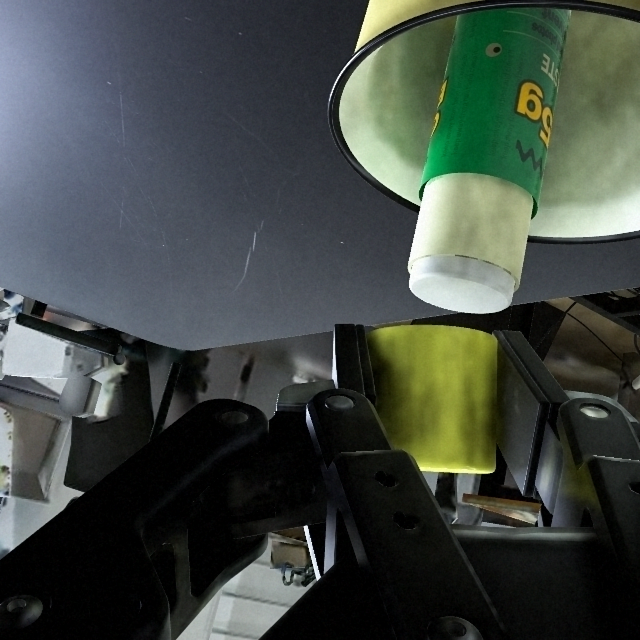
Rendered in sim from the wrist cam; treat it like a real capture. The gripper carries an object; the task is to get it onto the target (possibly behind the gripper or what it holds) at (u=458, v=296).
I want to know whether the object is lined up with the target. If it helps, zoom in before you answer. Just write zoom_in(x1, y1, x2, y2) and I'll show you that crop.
zoom_in(240, 170, 610, 540)
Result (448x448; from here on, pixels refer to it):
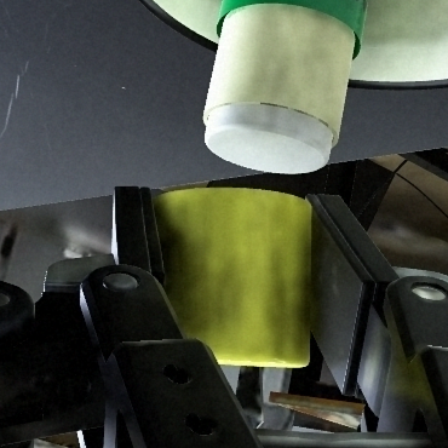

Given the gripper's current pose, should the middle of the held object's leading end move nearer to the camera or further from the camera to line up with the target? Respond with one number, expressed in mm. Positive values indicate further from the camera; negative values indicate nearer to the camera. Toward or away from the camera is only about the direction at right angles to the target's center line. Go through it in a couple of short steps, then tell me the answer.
Leading end at (230,204), target at (264,153)
Gap along the axis ≈ 13.0 mm
Pushed straight on, it lands at (243,142)
Its miss has a component of 6.6 px nearer to the camera
Scale that way ≈ 1.74 px/mm
Offset = 6.6 / 1.74 = 3.8 mm
So: 3.8

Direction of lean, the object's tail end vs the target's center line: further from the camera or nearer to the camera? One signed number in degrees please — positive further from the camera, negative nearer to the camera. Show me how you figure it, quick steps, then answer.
Leading end at (230,204)
20 mm back along its center line: (227,309)
If it were straight, that would be at (209,305)
The difference has a component of 1.3 px further from the camera
At about 0.89 px/mm, that's 1.3 / 0.89 = 1.5 mm
Its tail end leans asin(1.5 / 20) = 4° that way, so its leading end points nearer to the camera
So: 4

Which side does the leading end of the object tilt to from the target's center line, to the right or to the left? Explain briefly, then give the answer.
Leading end at (230,204)
20 mm back along its center line: (227,309)
If it were straight, that would be at (209,305)
The difference has a component of 18.6 px to the right
At about 5.44 px/mm, that's 18.6 / 5.44 = 3.4 mm
Its tail end leans asin(3.4 / 20) = 10° that way, so its leading end points to the left
So: left
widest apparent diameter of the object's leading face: 159 px
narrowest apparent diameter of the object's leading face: 32 px
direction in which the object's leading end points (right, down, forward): [0.06, -0.97, 0.22]
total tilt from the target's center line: 11 degrees
